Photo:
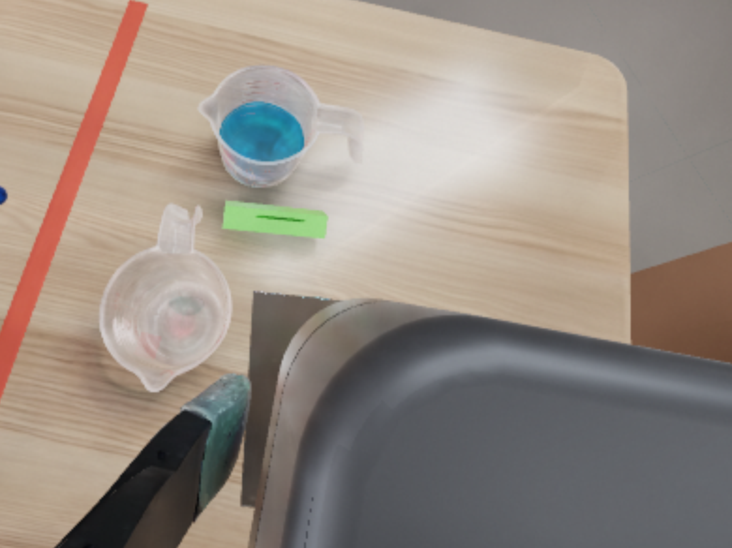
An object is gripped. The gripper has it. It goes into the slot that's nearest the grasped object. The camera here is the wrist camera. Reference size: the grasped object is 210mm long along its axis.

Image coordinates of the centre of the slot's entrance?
(281, 218)

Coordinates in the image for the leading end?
(298, 295)

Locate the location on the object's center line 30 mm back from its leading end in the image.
(304, 316)

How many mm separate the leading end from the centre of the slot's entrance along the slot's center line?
Unclear when looking along the axis: probably 186 to 235 mm. A look from the side would help.

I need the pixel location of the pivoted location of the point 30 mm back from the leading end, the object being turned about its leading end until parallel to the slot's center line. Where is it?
(305, 317)

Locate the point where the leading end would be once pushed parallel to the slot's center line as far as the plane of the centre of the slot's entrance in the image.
(271, 220)

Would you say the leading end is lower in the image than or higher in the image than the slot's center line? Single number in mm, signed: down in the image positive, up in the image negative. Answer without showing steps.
1.0
